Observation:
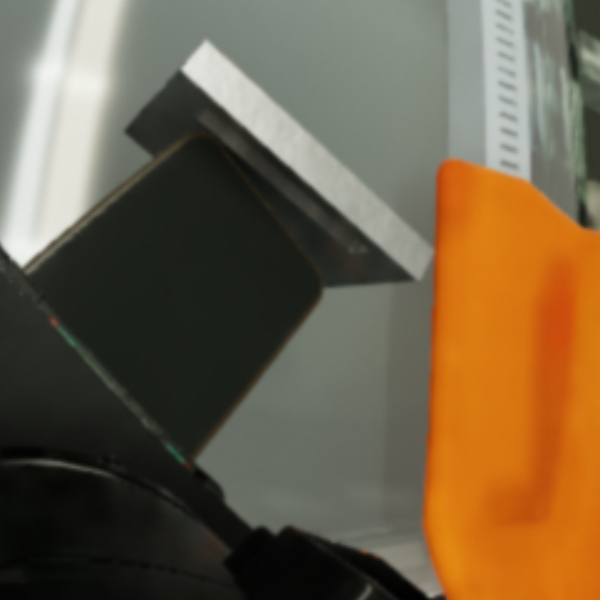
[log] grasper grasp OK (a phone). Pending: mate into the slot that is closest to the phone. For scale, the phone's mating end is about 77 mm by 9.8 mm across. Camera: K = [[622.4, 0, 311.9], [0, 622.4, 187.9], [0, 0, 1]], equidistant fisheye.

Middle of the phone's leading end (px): (263, 208)
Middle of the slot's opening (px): (284, 185)
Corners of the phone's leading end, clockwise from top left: (200, 140), (213, 130), (326, 275), (311, 280)
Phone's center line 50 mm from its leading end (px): (175, 298)
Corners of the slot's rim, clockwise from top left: (194, 116), (205, 106), (370, 251), (353, 254)
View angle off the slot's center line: 65 degrees
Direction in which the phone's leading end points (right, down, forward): [0.51, -0.55, 0.66]
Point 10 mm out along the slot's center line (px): (269, 207)
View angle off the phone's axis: 53 degrees
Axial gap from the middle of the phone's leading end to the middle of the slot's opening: 6.9 mm
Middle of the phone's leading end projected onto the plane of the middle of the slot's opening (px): (273, 194)
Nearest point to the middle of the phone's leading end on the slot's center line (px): (274, 200)
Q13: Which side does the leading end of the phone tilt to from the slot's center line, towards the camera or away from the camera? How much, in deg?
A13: Away, 15 degrees
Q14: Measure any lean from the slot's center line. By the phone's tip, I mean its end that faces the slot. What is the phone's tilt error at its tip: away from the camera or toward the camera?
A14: The tip is off by 15° away from the camera.
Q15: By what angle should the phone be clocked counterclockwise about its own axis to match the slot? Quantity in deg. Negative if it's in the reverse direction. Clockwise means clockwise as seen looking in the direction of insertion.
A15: +1
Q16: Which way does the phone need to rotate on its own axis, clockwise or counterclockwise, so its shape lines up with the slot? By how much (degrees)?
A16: Counterclockwise, 1 degree
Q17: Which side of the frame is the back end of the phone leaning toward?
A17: Left
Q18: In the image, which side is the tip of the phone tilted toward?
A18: Right
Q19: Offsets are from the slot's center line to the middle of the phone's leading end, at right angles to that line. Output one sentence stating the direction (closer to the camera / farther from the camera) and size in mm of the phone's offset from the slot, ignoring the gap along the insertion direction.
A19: The phone is 11.4 mm farther from the camera.
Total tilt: 17 degrees
